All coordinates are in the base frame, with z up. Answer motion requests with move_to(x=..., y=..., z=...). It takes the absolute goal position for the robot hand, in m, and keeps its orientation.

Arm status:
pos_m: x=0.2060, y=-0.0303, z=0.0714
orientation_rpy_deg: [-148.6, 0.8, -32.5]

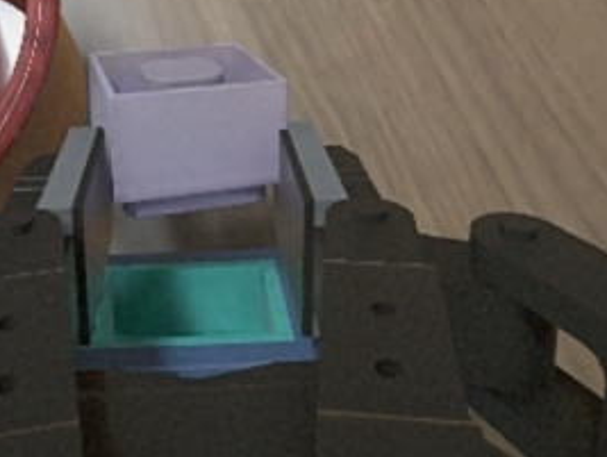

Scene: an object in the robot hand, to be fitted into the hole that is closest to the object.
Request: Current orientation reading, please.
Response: [-148.6, 0.8, -32.5]
